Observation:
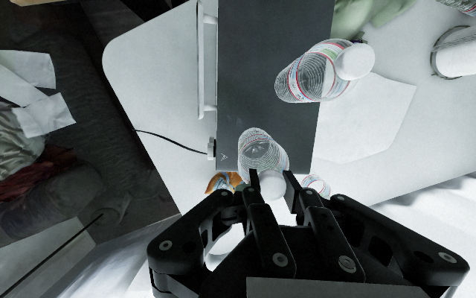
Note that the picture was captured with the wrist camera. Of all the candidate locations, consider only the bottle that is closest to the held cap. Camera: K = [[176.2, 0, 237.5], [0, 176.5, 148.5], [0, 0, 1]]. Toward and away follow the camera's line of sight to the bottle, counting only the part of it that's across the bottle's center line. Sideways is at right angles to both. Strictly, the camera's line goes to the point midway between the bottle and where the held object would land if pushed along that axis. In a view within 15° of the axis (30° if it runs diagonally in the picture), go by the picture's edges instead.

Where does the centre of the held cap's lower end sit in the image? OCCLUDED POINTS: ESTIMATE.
x=269, y=182
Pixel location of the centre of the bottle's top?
x=267, y=176
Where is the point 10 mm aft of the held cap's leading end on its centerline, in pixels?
x=271, y=188
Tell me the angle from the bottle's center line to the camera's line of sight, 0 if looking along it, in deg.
24.2 degrees
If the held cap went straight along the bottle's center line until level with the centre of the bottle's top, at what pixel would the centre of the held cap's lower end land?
x=266, y=173
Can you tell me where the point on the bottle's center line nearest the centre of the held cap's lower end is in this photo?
x=271, y=185
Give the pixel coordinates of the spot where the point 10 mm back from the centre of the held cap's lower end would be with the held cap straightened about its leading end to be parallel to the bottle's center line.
x=271, y=187
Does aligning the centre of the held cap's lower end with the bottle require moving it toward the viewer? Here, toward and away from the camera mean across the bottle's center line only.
No
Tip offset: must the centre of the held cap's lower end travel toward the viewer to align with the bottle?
No
